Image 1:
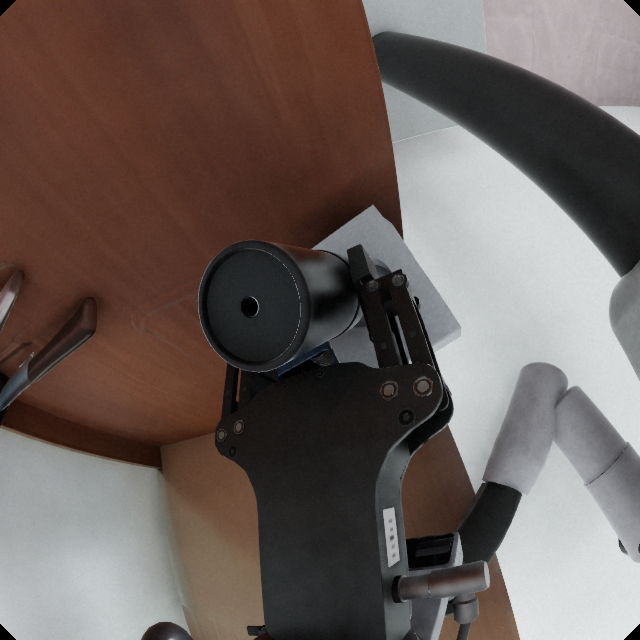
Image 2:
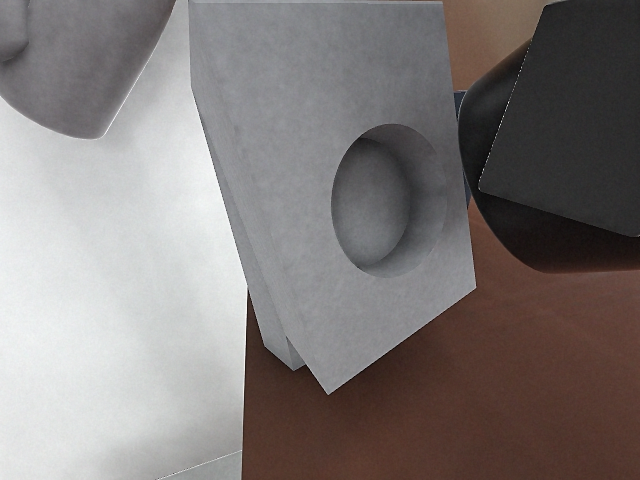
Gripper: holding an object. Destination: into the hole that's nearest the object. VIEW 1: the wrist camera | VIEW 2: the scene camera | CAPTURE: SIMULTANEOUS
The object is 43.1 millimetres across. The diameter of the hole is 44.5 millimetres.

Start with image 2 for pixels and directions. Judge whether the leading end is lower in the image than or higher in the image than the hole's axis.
higher
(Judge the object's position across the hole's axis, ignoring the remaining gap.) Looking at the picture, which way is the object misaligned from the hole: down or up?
Up
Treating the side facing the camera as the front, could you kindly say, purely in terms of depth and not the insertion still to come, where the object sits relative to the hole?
Behind it
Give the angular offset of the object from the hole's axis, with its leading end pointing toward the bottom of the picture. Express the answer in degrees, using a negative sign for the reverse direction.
18
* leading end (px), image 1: (327, 294)
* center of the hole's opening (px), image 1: (358, 290)
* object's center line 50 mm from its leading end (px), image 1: (283, 301)
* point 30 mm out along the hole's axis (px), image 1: (339, 275)
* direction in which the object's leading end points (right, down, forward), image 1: [0.34, -0.13, 0.93]
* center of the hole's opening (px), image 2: (396, 204)
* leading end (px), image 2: (527, 171)
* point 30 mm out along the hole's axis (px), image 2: (513, 203)
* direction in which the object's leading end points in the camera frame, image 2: [-0.41, 0.19, 0.89]
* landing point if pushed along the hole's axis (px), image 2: (421, 182)
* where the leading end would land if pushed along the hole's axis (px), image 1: (345, 305)
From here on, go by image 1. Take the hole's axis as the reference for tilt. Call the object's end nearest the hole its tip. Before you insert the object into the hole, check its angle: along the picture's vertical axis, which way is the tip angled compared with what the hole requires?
Up
